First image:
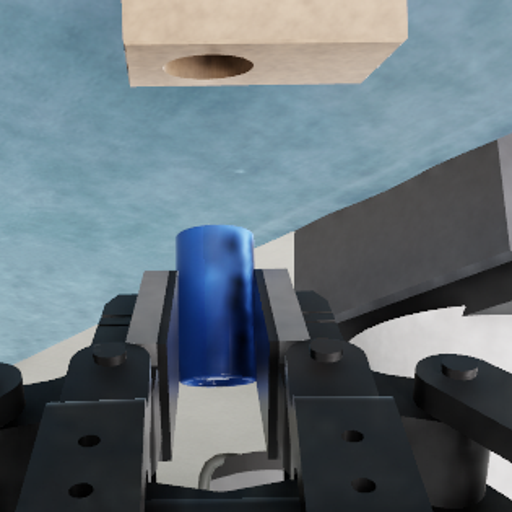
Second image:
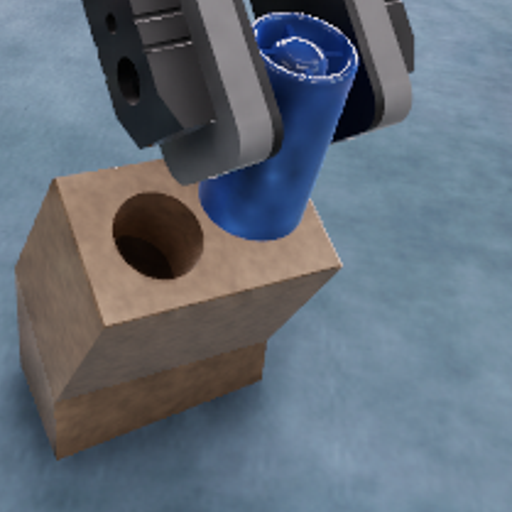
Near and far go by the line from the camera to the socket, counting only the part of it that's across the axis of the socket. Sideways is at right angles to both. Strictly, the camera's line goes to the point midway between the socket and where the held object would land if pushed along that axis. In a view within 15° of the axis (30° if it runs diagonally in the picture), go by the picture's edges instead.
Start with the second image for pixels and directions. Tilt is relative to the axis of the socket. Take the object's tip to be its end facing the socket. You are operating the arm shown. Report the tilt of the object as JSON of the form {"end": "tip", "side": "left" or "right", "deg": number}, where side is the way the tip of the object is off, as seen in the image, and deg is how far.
{"end": "tip", "side": "right", "deg": 12.6}

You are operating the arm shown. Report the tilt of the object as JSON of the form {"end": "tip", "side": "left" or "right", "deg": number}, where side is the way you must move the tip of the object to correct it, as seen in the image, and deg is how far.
{"end": "tip", "side": "left", "deg": 12.6}

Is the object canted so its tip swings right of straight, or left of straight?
Right

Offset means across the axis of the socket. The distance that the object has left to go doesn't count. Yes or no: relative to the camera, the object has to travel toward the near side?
No

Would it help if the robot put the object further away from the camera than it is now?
Yes

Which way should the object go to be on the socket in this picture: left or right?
left

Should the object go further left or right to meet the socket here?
left

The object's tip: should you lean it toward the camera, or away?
away

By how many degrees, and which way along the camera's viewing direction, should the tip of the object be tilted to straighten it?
7.9° away from the camera

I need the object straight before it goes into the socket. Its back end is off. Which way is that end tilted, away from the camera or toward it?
Away from the camera.
